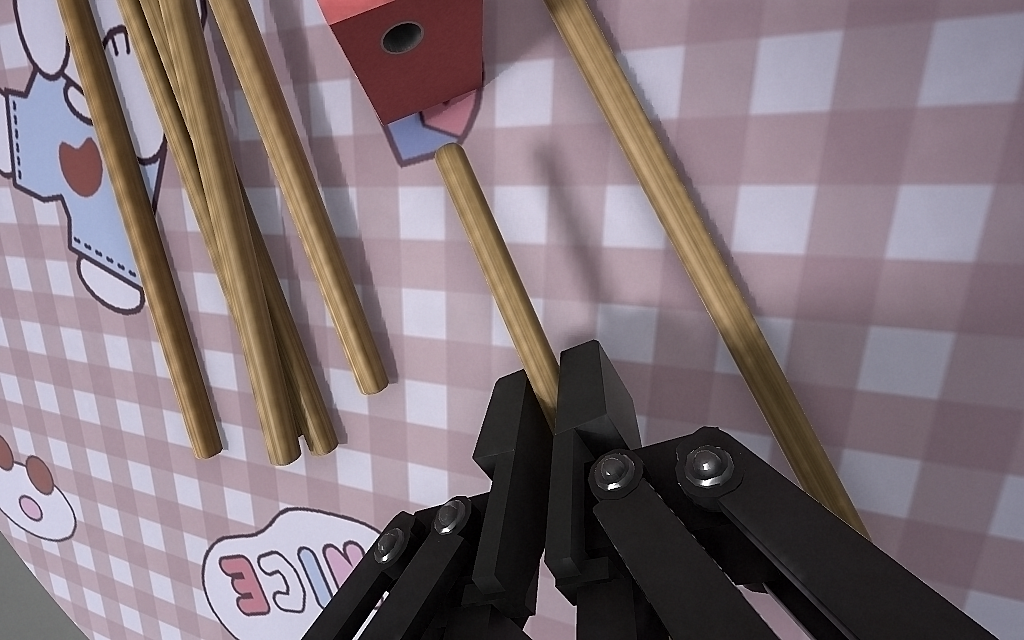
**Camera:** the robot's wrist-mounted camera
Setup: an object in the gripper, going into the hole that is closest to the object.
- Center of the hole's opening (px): (402,38)
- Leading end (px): (446,148)
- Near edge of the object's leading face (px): (444,142)
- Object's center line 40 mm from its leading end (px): (540,365)
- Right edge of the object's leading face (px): (460,141)
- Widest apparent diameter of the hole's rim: 41 px
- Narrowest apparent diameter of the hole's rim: 26 px
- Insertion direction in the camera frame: [-0.39, -0.92, -0.06]
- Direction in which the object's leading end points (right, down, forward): [-0.40, -0.91, -0.08]
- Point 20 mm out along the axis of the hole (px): (453,158)
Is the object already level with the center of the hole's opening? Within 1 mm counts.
No
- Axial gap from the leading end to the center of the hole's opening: 16.8 mm
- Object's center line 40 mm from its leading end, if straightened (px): (539,366)
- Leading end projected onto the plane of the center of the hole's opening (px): (405,51)
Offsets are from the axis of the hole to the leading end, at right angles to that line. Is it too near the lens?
No
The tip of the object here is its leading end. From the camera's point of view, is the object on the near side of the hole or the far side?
The far side.
